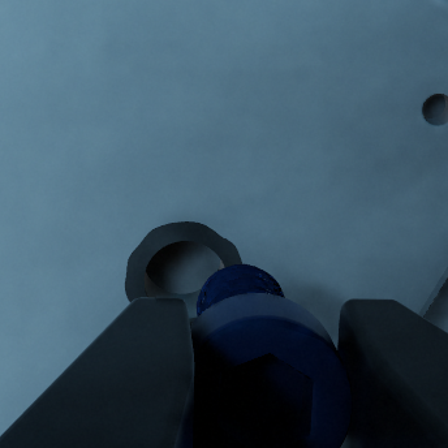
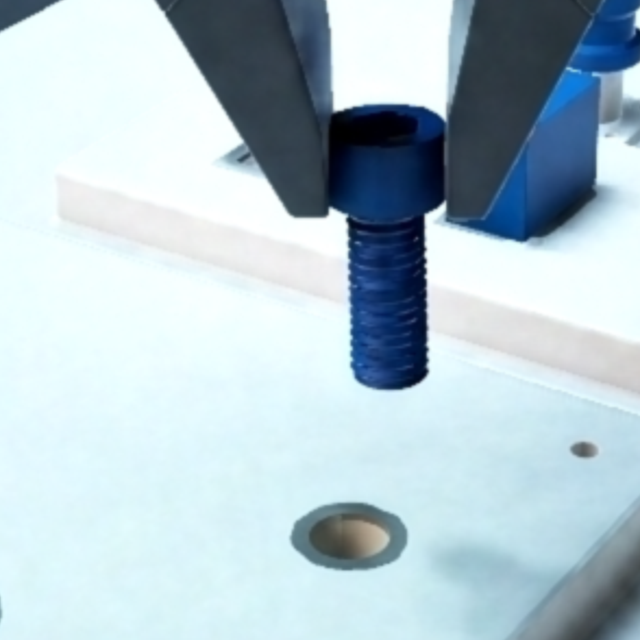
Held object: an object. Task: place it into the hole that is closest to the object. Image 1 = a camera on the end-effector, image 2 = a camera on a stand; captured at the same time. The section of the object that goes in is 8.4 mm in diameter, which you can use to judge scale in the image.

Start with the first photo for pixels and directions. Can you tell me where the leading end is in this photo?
[240, 306]
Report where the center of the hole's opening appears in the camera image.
[185, 281]
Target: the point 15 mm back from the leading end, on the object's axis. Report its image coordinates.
[252, 349]
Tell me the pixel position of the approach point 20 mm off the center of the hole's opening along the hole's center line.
[195, 344]
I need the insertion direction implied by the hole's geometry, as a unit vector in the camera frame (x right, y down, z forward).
[0.01, -0.14, 0.99]
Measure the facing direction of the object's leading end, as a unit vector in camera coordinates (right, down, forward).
[0.03, -0.07, 1.00]
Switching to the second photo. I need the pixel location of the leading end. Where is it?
[389, 373]
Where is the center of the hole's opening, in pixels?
[349, 536]
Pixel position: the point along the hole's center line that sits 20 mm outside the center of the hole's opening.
[348, 378]
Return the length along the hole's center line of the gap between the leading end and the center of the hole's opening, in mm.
19
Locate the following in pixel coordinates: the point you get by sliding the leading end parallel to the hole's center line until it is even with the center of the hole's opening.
[389, 520]
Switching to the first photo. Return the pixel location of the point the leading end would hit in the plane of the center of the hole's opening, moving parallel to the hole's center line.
[225, 252]
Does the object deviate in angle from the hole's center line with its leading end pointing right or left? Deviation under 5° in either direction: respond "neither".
neither
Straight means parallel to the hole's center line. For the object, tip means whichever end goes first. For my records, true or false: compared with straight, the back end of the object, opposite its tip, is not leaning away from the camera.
True
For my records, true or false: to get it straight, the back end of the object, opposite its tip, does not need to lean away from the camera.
False
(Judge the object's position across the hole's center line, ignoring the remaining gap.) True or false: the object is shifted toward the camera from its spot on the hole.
True
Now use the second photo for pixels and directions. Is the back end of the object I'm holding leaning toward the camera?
No.
